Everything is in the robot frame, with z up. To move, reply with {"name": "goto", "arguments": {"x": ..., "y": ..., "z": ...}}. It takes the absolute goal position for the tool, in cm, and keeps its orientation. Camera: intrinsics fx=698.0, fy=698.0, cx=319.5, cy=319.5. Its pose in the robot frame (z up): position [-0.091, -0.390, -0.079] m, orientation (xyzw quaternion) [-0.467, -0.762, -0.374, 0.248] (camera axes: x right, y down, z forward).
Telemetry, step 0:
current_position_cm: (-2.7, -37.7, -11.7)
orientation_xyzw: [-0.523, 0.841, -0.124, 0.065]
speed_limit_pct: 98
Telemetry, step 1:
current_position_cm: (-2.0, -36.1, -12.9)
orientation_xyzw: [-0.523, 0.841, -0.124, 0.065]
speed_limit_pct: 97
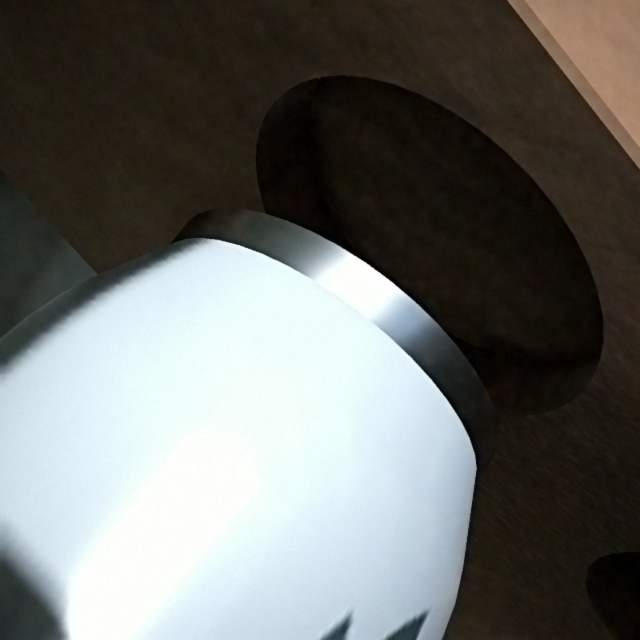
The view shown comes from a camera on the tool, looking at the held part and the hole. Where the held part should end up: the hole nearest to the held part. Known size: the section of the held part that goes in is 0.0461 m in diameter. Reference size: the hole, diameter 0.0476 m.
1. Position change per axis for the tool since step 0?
(0.7, 1.6, -1.2)
